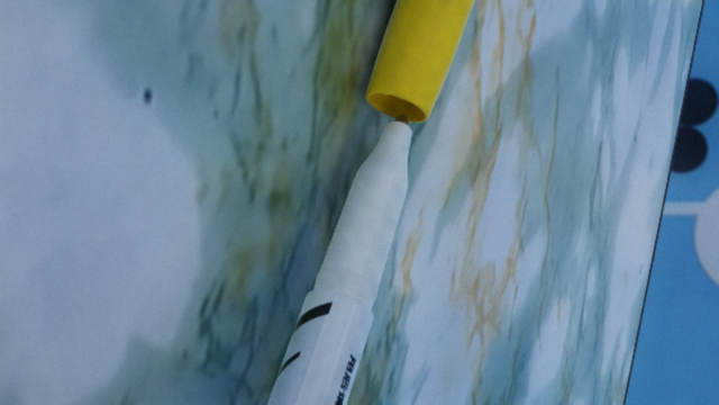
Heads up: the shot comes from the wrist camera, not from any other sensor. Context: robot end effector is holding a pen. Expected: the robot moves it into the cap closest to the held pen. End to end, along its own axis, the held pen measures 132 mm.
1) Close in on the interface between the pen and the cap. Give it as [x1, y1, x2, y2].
[260, 40, 520, 300]
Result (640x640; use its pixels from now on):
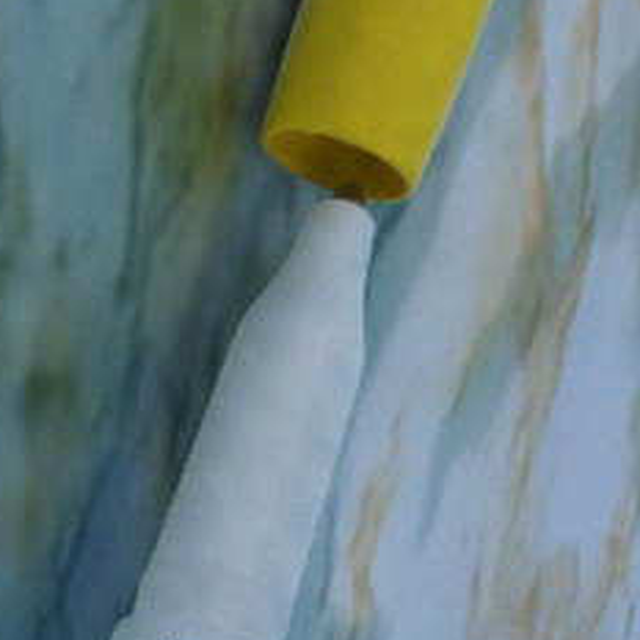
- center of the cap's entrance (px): x=336, y=165
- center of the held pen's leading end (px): x=355, y=184
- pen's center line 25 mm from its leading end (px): x=238, y=532
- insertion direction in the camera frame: [0.34, -0.92, 0.22]
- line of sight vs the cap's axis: 71 degrees
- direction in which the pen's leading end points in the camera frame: [0.30, -0.86, 0.41]
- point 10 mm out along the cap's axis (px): x=284, y=308
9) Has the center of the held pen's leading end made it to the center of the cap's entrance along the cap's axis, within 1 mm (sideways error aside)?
yes
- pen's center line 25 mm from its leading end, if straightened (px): x=222, y=549
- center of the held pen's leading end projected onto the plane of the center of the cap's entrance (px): x=358, y=175
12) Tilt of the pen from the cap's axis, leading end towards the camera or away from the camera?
away
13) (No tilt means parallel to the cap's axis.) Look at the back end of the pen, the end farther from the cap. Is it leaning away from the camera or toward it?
Toward it
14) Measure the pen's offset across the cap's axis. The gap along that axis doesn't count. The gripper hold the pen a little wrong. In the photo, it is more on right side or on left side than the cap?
Right side
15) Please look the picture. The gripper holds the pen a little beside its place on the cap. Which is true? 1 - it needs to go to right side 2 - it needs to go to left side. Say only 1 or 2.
2
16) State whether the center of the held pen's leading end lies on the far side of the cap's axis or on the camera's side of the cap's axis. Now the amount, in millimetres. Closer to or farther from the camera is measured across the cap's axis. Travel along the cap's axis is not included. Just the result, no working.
far side, 0.3 mm
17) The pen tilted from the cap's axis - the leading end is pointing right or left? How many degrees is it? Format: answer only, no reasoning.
left, 1 degree
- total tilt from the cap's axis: 11 degrees
